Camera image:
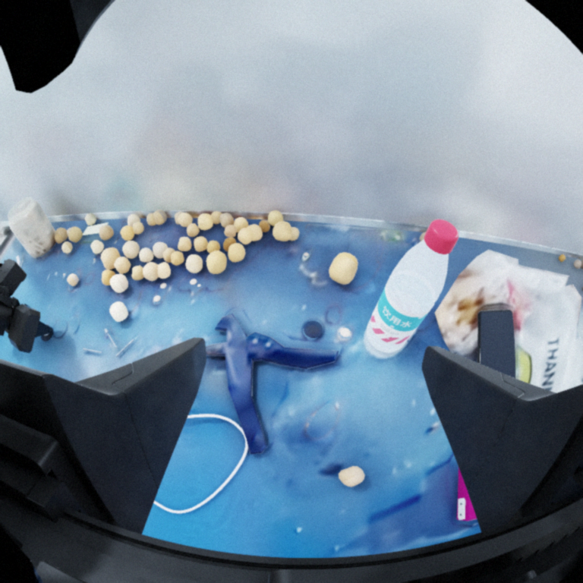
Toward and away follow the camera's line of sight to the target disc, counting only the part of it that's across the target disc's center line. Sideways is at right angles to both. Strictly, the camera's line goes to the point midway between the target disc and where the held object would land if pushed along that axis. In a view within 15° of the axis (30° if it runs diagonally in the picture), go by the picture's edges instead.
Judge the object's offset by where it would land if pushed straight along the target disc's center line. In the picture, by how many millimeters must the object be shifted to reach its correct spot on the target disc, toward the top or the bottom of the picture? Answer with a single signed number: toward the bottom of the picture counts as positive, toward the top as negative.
+4.6 mm

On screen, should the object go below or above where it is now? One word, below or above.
below

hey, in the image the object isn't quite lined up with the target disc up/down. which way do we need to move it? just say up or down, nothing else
down
